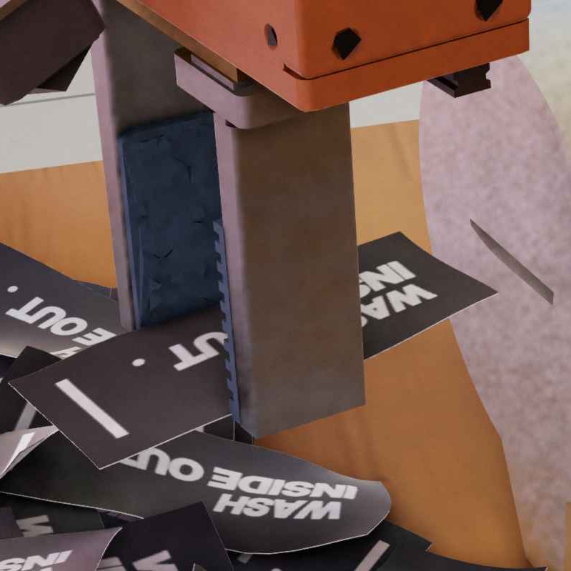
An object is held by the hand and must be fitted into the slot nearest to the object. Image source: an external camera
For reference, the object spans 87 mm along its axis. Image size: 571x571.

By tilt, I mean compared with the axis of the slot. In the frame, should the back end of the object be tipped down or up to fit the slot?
up
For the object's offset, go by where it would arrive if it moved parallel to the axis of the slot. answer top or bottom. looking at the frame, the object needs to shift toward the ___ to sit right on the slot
bottom
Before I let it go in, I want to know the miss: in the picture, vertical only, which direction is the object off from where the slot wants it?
Up
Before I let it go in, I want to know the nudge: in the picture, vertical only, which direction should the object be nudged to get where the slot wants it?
Down
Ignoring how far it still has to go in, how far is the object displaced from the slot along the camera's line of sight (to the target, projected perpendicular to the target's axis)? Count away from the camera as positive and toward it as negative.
+5.6 mm
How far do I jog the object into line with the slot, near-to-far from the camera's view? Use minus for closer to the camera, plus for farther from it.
-5.6 mm
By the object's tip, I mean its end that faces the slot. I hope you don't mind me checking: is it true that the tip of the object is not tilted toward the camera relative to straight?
Yes
